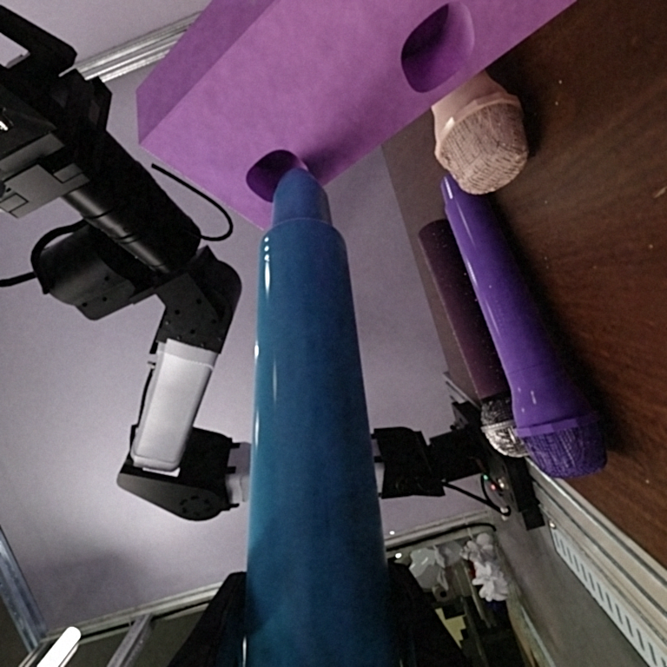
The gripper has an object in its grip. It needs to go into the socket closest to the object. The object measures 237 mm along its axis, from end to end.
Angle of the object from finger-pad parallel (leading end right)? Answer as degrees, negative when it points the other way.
-1.3

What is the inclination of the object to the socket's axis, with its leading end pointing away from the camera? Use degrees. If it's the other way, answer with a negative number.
4.7

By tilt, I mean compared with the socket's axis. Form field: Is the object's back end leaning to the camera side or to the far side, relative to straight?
The back end leans 4.7° to the camera side.

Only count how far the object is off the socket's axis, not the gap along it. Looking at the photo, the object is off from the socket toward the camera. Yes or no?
No
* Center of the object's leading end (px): (300, 184)
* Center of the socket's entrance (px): (278, 178)
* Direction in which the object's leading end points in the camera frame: [-0.07, -0.88, 0.47]
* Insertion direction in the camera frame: [-0.26, -0.88, 0.41]
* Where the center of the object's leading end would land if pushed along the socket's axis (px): (298, 178)
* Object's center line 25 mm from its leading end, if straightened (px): (314, 229)
